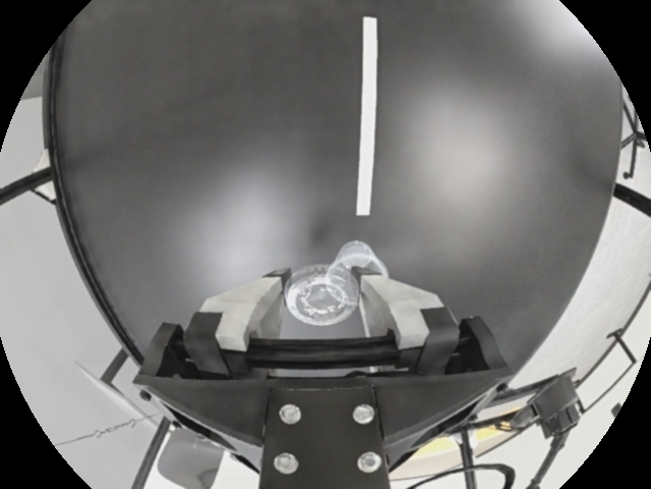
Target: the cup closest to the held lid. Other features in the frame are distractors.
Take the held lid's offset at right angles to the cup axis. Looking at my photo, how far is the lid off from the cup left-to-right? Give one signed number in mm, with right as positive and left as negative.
-22.4 mm

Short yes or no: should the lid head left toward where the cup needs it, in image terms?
No

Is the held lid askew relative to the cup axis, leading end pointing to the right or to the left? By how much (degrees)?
left, 6°

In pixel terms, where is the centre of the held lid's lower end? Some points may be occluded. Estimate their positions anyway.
[321, 294]

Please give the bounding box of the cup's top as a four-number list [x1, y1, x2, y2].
[324, 253, 388, 305]

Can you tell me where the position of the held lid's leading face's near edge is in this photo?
[321, 263]

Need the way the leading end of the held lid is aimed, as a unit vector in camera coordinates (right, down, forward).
[-0.02, -0.51, 0.86]

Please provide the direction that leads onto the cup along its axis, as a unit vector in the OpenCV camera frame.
[0.09, -0.46, 0.88]

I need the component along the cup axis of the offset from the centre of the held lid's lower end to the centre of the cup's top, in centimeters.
1.53 cm

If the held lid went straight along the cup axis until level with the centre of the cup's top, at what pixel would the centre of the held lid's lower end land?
[324, 280]
